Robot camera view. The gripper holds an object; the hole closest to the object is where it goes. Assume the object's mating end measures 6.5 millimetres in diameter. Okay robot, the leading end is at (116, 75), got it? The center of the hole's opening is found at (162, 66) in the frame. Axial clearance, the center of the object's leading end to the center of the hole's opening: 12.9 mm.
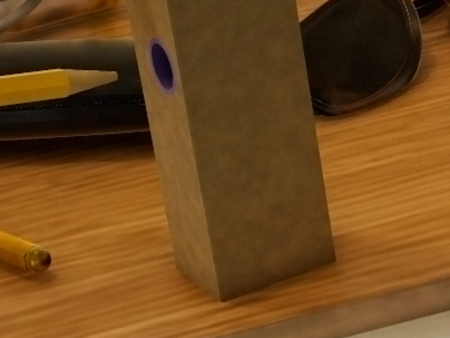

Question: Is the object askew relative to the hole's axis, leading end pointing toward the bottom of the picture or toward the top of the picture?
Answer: down
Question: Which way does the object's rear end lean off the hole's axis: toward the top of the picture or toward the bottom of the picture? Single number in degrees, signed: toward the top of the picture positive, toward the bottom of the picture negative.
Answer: 9
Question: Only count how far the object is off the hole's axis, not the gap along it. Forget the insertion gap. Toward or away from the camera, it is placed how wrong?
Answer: Too much toward the camera
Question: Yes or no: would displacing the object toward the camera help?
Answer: No
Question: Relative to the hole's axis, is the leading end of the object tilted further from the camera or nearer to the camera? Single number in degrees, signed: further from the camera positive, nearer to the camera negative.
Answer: 7
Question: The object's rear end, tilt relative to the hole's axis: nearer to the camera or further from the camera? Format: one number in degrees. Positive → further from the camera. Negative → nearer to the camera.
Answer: -7
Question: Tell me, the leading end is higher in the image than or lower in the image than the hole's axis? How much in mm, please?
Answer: higher, 1 mm
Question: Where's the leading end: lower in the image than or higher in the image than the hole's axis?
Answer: higher
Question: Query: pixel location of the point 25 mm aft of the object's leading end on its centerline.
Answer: (25, 87)
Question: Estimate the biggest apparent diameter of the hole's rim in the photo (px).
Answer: 49 px
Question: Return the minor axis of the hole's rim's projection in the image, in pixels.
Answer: 17 px
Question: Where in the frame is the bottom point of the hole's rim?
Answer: (169, 89)
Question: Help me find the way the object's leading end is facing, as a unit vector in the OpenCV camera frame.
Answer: [0.88, -0.15, 0.45]
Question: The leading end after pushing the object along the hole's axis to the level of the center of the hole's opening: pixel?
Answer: (162, 61)
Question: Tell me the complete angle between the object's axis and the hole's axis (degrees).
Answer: 12 degrees
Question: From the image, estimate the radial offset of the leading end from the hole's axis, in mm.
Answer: 2 mm
